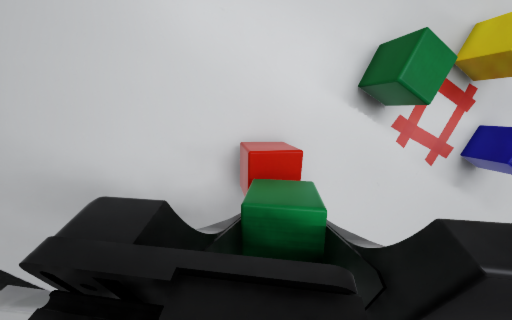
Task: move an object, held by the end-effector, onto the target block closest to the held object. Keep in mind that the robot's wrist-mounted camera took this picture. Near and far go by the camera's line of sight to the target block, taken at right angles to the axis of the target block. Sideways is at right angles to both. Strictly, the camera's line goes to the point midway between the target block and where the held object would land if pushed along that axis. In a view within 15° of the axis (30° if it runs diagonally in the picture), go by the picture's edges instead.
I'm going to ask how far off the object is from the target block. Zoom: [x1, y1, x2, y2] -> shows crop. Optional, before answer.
[190, 120, 350, 280]
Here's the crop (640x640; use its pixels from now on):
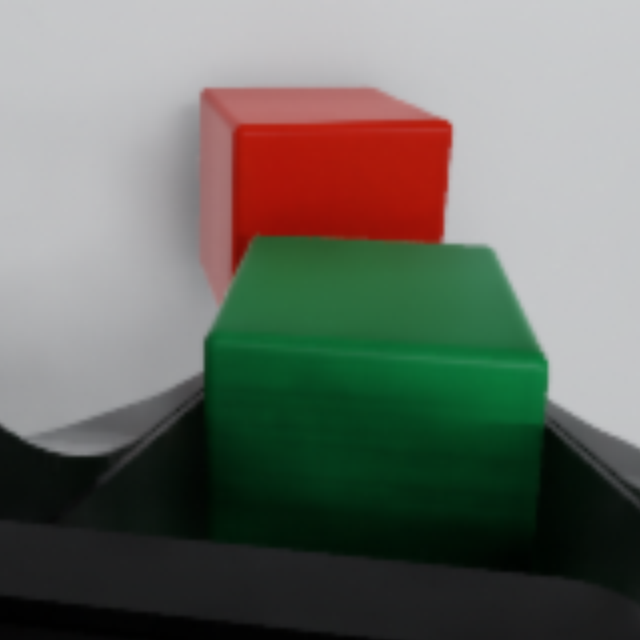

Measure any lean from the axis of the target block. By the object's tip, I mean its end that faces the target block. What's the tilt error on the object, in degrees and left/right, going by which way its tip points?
15° right

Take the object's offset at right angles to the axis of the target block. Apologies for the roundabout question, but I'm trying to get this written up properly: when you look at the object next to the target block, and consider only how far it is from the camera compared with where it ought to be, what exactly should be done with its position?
Move it closer to the camera

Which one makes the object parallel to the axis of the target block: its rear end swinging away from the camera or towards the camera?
away

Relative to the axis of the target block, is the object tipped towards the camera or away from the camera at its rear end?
towards

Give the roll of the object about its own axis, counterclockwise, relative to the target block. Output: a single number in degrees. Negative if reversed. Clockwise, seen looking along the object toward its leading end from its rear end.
1
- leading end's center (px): (366,347)
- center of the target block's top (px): (343,235)
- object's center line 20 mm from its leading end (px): (366,396)
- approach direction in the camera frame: [-0.22, -0.25, 0.94]
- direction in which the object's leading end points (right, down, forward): [0.13, -0.21, 0.97]
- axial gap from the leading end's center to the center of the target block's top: 11.5 mm
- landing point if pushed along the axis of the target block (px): (349,323)
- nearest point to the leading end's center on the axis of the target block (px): (361,254)
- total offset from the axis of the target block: 21.6 mm
